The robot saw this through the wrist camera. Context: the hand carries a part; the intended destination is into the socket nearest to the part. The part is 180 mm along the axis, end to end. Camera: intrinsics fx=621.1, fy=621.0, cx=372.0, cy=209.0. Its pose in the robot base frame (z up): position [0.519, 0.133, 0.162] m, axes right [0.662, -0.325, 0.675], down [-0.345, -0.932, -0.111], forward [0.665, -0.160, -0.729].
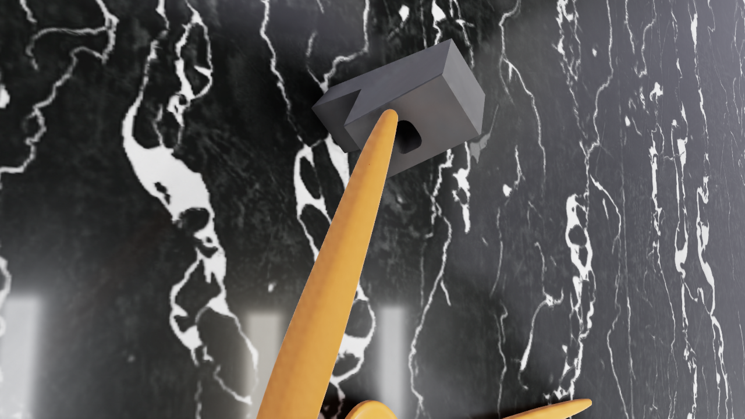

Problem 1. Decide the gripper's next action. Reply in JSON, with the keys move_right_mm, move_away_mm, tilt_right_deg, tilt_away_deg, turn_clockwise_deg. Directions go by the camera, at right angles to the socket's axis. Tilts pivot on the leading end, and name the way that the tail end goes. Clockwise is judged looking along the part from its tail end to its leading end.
{"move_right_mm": 5.0, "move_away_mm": 7.2, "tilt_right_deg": -1, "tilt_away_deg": -9, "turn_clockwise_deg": 0}
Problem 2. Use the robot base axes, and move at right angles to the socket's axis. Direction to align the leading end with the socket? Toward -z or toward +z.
-z
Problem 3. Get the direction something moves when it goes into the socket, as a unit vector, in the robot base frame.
[0.85, 0.34, -0.39]
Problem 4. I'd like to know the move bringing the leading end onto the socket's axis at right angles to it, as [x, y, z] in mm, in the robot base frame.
[2.4, -8.2, -2.0]
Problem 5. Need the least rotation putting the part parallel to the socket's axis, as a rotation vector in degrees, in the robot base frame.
[-5, 5, -6]
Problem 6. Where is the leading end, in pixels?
(391, 112)
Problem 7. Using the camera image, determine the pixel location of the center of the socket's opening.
(403, 137)
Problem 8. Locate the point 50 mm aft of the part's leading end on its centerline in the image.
(343, 253)
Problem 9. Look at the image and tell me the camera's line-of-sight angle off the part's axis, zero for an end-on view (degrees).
37°
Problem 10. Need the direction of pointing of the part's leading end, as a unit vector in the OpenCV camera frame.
[0.22, -0.69, 0.69]
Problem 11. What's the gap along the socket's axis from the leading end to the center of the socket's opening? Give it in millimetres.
2.1 mm
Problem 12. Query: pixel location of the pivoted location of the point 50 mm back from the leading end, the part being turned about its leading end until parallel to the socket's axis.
(349, 226)
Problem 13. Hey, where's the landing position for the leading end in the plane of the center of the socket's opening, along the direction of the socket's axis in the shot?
(393, 108)
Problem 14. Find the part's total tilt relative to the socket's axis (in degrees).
9°
